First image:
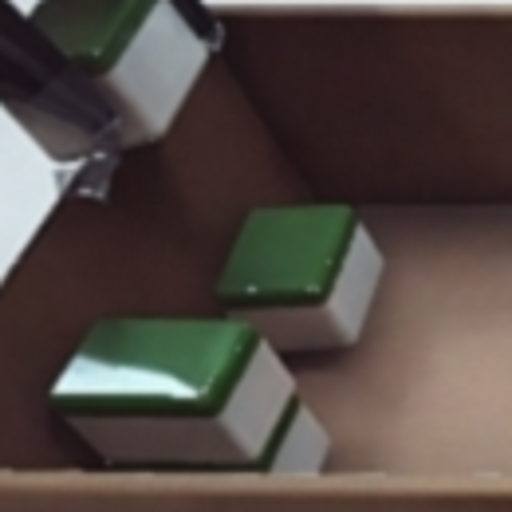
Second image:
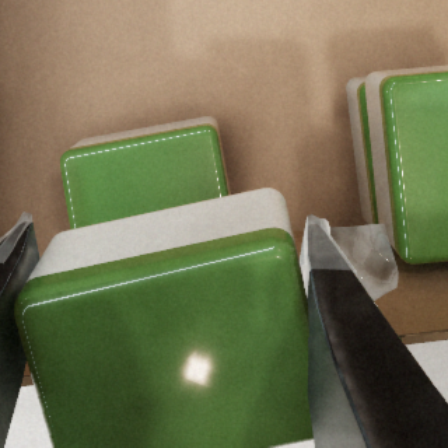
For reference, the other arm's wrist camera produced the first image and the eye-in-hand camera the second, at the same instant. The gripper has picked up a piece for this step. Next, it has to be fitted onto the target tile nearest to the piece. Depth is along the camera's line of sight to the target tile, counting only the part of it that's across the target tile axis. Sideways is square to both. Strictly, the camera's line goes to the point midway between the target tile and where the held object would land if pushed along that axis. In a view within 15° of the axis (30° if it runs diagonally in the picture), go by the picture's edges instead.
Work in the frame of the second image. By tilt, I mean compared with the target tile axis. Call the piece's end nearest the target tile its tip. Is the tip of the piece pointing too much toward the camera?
Yes
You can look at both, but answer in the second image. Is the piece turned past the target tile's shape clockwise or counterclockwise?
counterclockwise
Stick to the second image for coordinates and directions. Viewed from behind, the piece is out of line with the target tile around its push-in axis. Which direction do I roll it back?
Clockwise
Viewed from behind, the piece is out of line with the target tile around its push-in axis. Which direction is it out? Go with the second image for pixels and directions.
Counterclockwise
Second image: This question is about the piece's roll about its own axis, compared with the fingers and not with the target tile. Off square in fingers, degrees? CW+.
-12.5°
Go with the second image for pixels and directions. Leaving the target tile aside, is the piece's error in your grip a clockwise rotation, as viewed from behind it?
No
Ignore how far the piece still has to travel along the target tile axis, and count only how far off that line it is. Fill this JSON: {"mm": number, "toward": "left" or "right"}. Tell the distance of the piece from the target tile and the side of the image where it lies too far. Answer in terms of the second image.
{"mm": 14, "toward": "right"}
